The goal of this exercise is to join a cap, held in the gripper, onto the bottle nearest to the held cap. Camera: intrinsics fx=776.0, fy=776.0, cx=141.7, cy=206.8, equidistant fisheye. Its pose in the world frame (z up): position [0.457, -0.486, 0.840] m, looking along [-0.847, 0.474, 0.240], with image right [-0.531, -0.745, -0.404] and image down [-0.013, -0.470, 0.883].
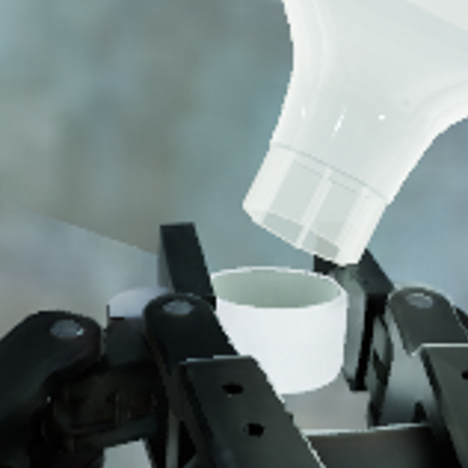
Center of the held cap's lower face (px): (272, 287)
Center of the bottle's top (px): (299, 234)
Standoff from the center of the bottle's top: 12 mm
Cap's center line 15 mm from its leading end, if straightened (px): (239, 350)
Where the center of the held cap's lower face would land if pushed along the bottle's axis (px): (299, 234)
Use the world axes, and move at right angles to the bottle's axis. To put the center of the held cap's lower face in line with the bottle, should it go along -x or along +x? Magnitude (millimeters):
0 mm
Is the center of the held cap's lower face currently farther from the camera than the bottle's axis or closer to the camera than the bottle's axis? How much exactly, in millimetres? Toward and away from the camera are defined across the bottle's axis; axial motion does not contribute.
Can't tell exactly from this view: somewhere between 8 mm closer and 5 mm farther. I'd look again from closer, or from another side.
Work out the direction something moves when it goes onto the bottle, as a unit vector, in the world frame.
[0.00, 0.00, -1.00]
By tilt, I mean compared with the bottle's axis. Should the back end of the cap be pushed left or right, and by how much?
Left, 24°
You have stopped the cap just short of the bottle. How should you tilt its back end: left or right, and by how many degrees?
Left, 24°
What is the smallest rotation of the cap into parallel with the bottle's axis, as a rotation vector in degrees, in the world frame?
[-22, 10, 0]
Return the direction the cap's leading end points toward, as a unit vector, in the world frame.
[0.17, 0.37, -0.91]
